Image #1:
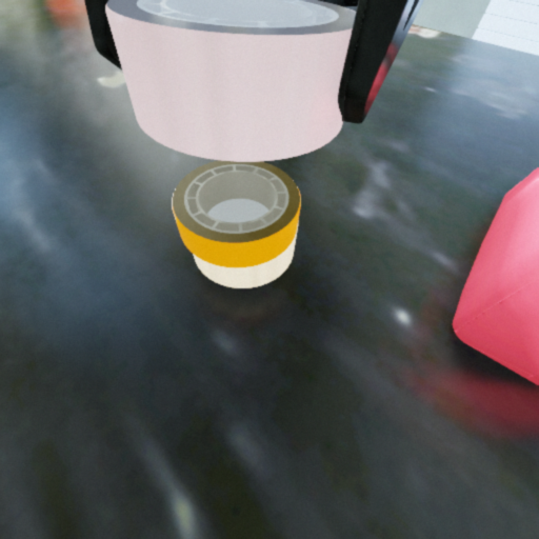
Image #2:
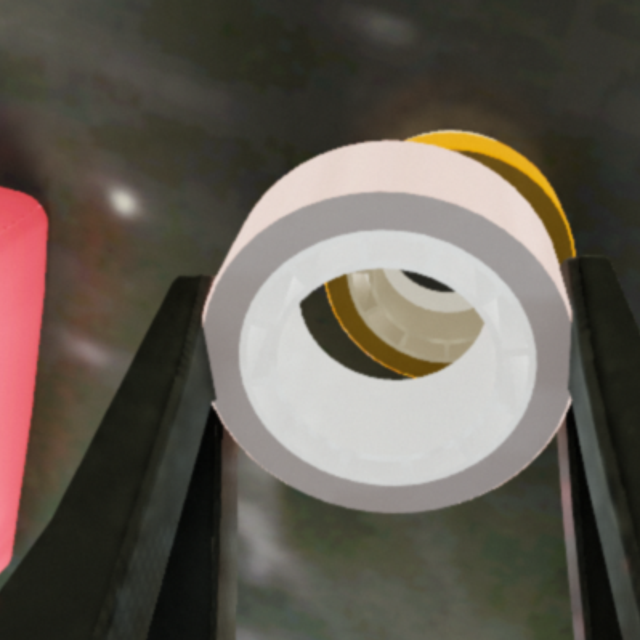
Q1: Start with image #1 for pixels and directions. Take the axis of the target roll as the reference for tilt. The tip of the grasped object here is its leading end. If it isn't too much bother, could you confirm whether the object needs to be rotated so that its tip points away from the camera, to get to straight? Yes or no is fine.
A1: Yes
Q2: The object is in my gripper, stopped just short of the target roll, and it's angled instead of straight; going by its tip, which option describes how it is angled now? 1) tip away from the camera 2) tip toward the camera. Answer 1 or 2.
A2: 2
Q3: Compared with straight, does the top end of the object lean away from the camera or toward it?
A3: away
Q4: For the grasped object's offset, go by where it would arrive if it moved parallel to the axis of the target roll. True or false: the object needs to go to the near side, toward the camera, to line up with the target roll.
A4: False
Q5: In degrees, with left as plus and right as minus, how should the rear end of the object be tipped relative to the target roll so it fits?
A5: +1.7°
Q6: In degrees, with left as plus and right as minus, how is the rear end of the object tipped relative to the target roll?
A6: -1.7°
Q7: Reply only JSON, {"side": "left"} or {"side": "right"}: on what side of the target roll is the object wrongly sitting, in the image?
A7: {"side": "right"}
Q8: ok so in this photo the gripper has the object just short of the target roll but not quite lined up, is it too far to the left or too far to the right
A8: too far to the right
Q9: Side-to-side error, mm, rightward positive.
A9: 3 mm
